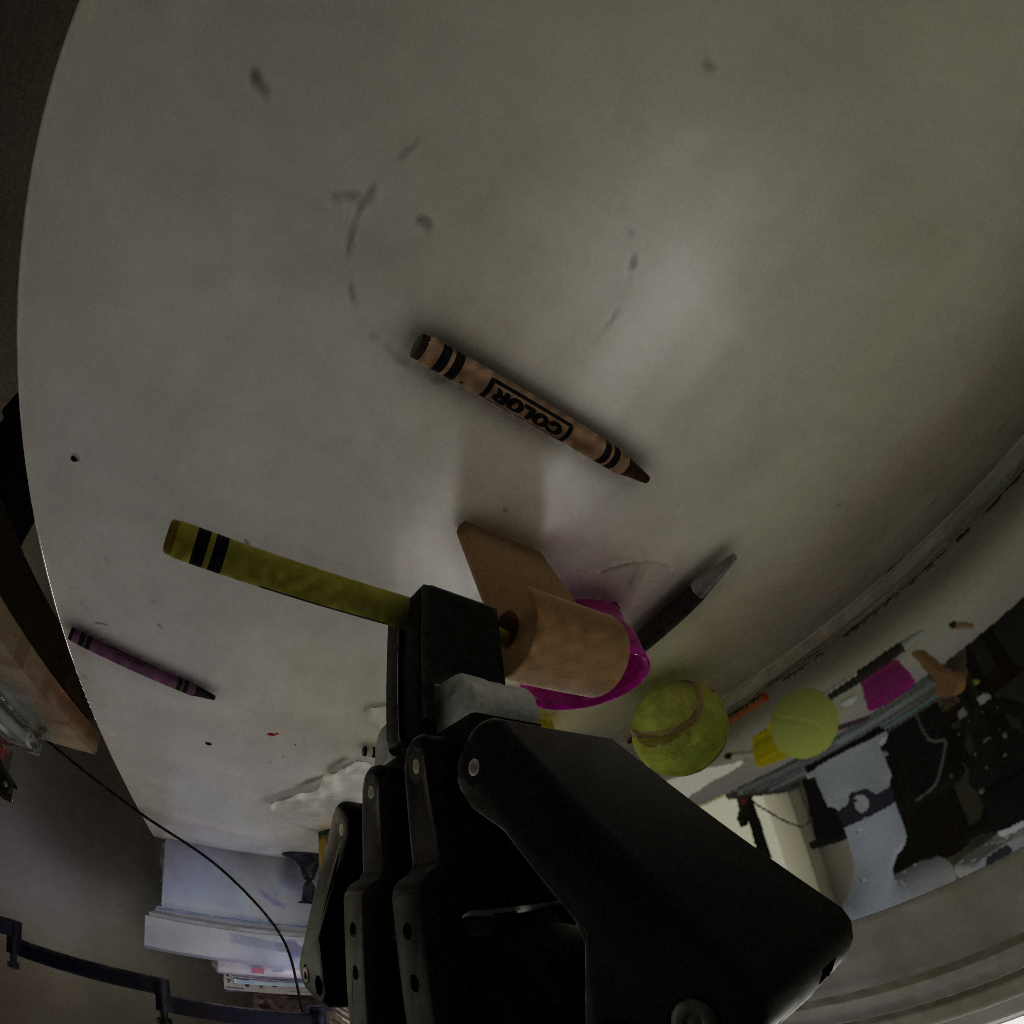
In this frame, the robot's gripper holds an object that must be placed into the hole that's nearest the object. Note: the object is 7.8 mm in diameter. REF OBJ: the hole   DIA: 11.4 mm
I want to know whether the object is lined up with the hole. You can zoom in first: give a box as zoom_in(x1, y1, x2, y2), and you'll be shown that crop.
zoom_in(460, 590, 570, 700)
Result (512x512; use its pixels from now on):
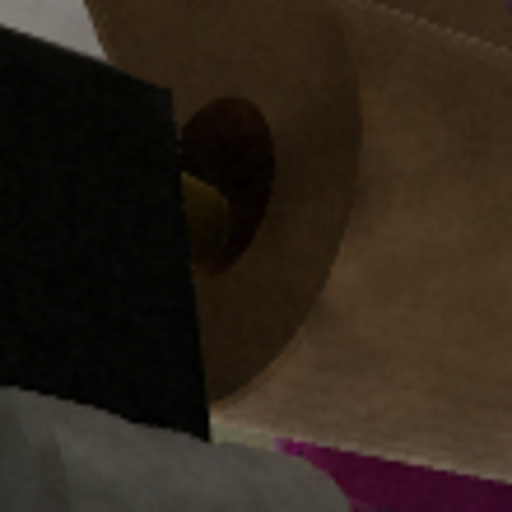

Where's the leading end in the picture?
(213, 230)

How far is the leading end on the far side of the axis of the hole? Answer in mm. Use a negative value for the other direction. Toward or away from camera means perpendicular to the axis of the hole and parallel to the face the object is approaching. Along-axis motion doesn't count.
-2.7

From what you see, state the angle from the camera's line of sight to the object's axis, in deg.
54

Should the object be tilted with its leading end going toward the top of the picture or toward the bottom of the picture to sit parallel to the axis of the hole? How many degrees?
1° down

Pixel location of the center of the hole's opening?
(212, 188)

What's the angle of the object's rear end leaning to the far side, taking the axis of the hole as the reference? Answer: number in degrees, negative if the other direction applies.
-1

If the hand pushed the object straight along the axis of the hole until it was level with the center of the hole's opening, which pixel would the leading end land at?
(227, 233)

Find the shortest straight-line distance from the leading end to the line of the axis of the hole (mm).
3.6
